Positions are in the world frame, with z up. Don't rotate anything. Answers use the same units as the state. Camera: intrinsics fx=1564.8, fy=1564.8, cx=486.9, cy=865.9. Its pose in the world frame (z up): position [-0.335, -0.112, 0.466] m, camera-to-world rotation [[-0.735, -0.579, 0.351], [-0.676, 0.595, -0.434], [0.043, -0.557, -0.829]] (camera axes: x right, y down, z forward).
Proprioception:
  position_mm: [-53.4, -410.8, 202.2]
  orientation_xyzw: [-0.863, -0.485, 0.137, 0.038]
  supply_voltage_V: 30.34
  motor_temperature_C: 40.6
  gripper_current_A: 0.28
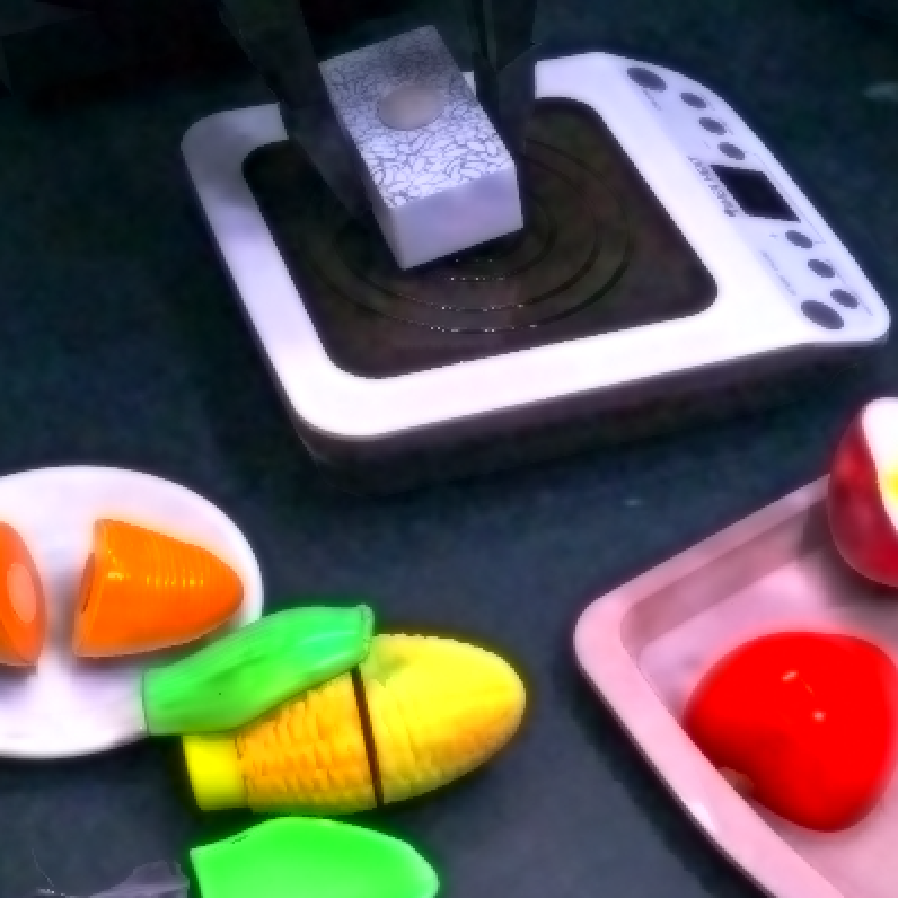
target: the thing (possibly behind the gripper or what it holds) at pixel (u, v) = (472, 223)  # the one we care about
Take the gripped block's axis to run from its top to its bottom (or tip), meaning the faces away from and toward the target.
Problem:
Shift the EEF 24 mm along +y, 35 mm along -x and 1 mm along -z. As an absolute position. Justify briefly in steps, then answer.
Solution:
Now at [-53.4, -410.8, 202.2]
Move by [-35.0, 24.0, -1.0]
x: -53.4 - 35.0 = -88.4
y: -410.8 + 24.0 = -386.8
z: 202.2 - 1.0 = 201.2
=> [-88.4, -386.8, 201.2]
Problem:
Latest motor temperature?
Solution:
40.6 C
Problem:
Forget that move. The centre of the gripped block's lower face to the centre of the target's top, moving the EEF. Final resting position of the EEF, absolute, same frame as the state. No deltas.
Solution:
[-72.6, -411.1, 196.3]
